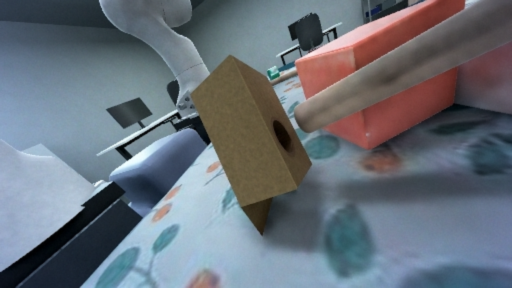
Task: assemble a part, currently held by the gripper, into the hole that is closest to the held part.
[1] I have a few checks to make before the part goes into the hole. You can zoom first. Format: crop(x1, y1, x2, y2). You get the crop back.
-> crop(230, 30, 420, 220)
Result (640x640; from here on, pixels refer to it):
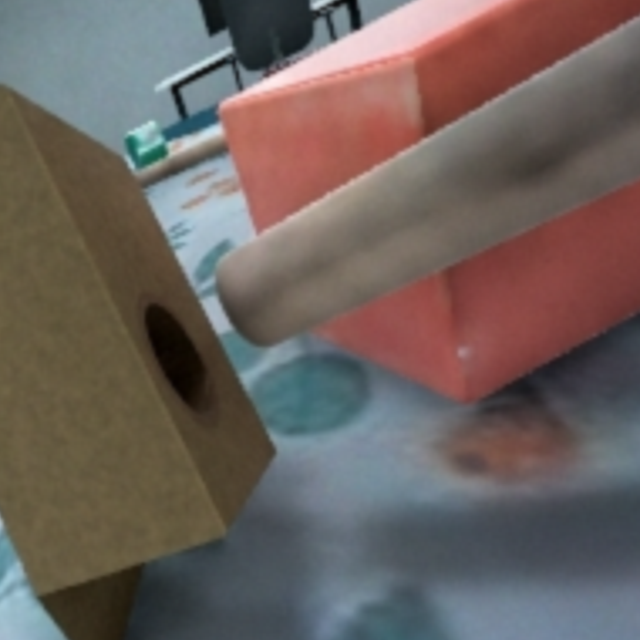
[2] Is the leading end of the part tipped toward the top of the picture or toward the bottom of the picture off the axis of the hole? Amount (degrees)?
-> 1° up
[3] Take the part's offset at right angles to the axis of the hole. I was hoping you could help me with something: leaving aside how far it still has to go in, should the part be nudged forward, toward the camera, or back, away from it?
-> forward
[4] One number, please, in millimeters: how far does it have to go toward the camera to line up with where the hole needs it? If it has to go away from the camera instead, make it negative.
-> +11.9 mm
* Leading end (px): [226, 312]
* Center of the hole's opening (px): [180, 358]
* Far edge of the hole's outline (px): [196, 349]
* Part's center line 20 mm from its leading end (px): [350, 248]
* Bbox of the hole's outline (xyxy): [145, 303, 213, 415]
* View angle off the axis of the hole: 72°
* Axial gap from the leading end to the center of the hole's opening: 6.6 mm
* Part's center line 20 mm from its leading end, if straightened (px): [348, 245]
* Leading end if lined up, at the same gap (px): [220, 337]
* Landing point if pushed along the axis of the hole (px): [191, 331]
